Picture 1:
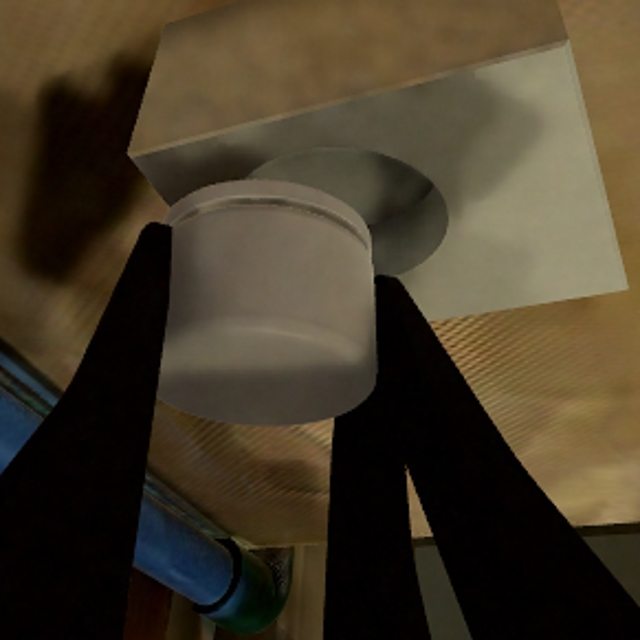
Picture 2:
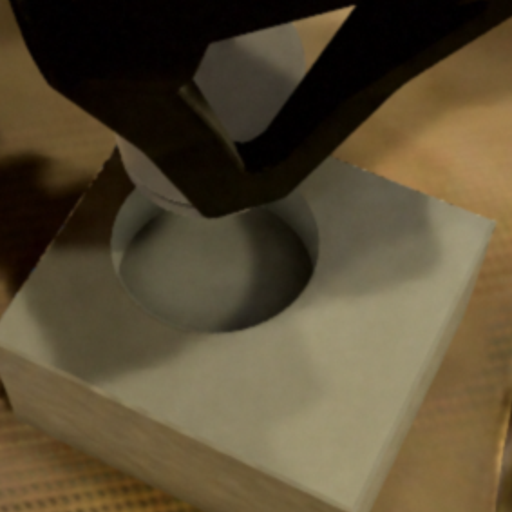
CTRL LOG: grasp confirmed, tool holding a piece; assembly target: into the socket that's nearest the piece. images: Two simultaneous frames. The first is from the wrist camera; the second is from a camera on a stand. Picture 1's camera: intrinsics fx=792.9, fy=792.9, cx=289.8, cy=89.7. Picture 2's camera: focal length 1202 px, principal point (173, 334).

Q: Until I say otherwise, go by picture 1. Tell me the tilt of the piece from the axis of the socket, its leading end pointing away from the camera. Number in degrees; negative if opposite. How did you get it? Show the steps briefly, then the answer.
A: If it were straight, the piece would be seen about 53° from end-on
It's seen about 58° from end-on
Its tail end leans 58 - 53 = 5° further from the camera, so its leading end points nearer to the camera
Answer: -5
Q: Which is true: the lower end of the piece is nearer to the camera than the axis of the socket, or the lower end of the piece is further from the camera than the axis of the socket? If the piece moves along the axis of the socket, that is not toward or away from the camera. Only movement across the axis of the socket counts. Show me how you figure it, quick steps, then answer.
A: Picture 1: leading end at (265, 240), socket at (337, 222)
Picture 2: leading end at (211, 138), socket at (214, 241)
Let g be the gap along the axis, d the offset away from picture 1's camera, and s the offset to the right in picture 1
s ≈ -10.9 mm
In picture 1 it looks 3.0 mm out along the axis: 0.79 g + 0.62 d + 0.03 s = 3.0
In picture 2 it looks 17.0 mm out along the axis: 0.53 g - 0.51 d - 0.68 s = 17.0
Solving: g = 10.4 mm, d = -7.9 mm
Answer: Nearer
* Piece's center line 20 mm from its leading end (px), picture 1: (256, 374)
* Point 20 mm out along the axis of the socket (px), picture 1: (334, 333)
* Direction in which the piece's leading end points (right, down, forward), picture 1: [0.04, -0.73, 0.68]
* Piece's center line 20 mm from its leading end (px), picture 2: (203, 66)
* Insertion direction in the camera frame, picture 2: [0.04, 0.47, 0.88]
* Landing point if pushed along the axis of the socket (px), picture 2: (212, 175)
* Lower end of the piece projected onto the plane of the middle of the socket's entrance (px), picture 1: (271, 185)
